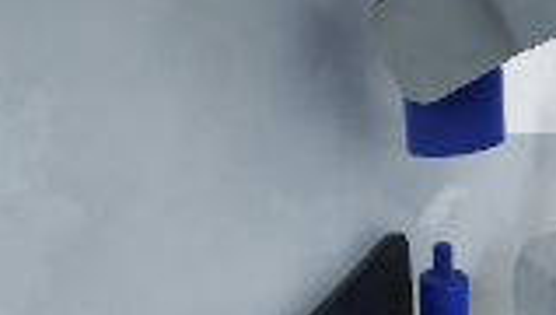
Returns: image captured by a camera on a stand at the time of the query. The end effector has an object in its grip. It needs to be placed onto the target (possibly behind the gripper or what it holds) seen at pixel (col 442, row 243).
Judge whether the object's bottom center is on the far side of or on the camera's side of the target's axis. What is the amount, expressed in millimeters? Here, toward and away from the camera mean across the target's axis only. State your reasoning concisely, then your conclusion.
Bottom at (454, 143), target at (442, 243)
Gap along the axis ≈ 23.0 mm
Pushed straight on, it lands at (457, 245)
Its miss has a component of 2.2 px towards the camera
Scale that way ≈ 1.92 px/mm
Offset = 2.2 / 1.92 = 1.1 mm
So: camera's side, 1.1 mm
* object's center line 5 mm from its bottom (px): (452, 118)
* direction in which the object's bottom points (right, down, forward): [0.21, 0.90, 0.37]
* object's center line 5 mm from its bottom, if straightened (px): (453, 118)
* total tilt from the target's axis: 2 degrees
